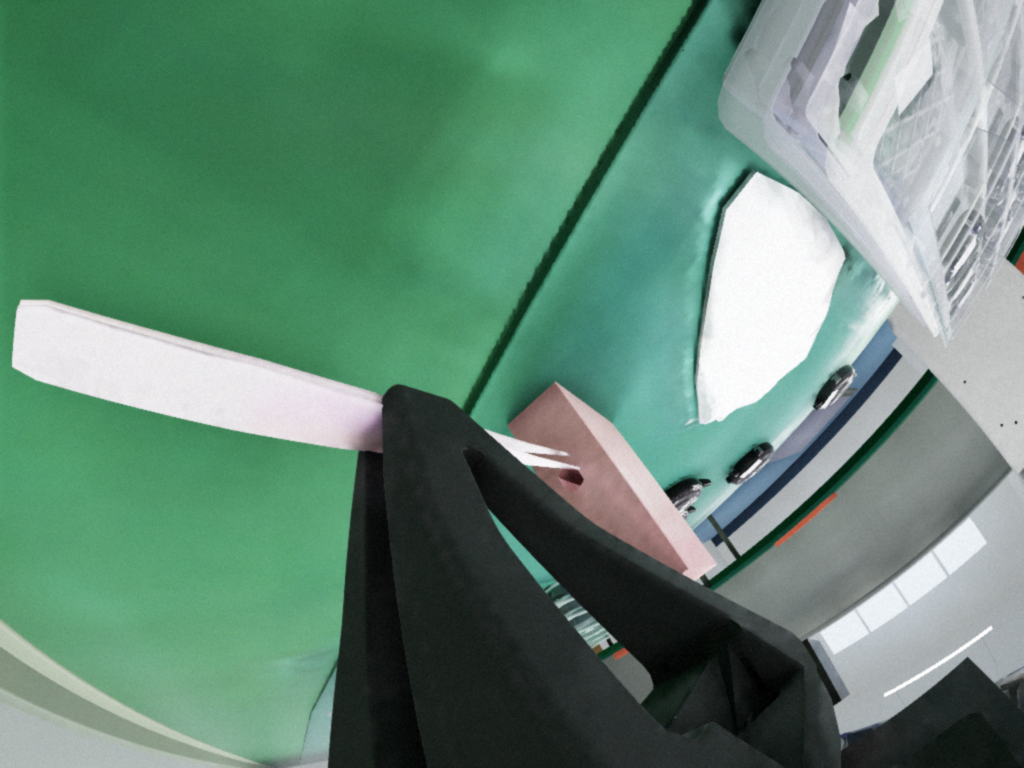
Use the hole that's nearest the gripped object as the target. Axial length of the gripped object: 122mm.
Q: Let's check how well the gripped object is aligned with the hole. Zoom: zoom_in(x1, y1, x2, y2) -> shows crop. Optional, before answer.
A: zoom_in(490, 410, 600, 520)
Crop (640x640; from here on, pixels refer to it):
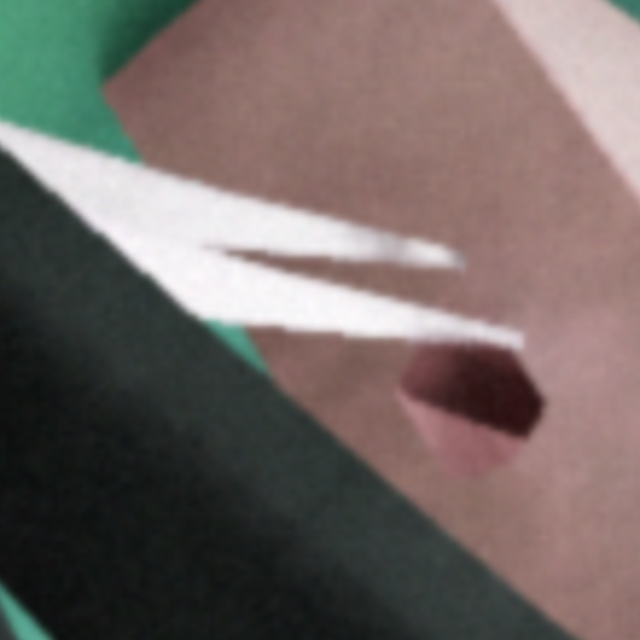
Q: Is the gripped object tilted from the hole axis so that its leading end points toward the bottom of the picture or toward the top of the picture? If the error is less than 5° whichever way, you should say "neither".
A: Up
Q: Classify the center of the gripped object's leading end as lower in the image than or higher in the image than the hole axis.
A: Higher
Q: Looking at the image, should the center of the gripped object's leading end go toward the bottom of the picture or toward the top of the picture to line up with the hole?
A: Down
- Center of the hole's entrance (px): (470, 398)
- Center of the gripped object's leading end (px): (487, 300)
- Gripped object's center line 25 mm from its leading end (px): (185, 249)
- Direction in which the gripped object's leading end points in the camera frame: [0.59, 0.22, 0.78]
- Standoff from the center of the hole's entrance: 1.0 mm
